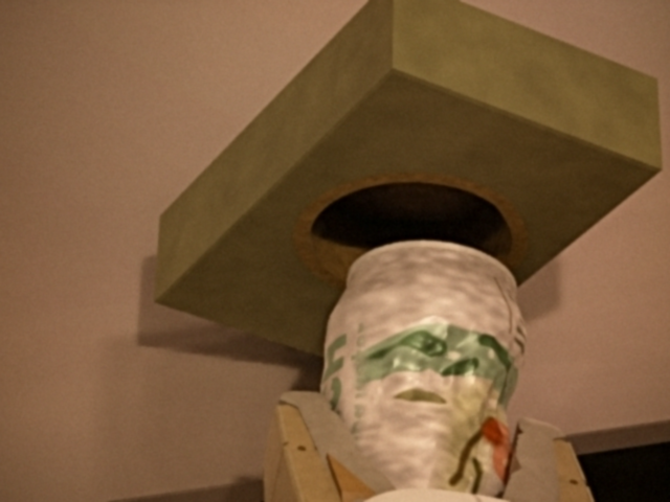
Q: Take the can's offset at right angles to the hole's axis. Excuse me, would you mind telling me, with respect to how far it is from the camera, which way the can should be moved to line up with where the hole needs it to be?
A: Nearer the camera

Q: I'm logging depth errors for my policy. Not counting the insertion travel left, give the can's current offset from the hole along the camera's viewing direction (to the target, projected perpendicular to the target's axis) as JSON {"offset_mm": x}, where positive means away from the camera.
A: {"offset_mm": 9.1}

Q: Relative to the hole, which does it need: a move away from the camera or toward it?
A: toward

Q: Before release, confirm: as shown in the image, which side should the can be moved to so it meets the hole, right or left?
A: Left

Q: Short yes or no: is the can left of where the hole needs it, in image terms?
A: No

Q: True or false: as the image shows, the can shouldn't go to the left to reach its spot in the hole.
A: False

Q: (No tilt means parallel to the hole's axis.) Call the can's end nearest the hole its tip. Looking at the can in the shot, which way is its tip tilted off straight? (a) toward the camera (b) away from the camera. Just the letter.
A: a

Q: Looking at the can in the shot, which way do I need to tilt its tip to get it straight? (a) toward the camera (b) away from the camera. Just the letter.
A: b

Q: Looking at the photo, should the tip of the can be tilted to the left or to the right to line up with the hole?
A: To the left.
